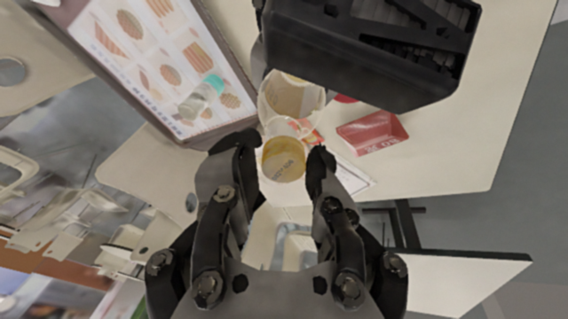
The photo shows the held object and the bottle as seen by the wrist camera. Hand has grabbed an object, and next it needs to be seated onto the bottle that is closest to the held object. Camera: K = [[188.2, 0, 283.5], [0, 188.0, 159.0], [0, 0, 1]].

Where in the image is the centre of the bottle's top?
(279, 146)
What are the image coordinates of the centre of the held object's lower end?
(283, 151)
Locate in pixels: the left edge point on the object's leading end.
(262, 148)
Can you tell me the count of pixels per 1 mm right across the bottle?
1.4
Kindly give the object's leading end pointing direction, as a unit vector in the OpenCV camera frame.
[0.00, -0.71, 0.71]
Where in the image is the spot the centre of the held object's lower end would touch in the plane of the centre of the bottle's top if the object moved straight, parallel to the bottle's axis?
(284, 147)
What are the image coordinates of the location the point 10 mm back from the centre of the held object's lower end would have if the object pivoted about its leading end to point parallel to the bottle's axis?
(281, 162)
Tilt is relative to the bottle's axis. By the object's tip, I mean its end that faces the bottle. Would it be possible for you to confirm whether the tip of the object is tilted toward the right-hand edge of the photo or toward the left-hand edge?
It is tilted toward the left-hand edge.
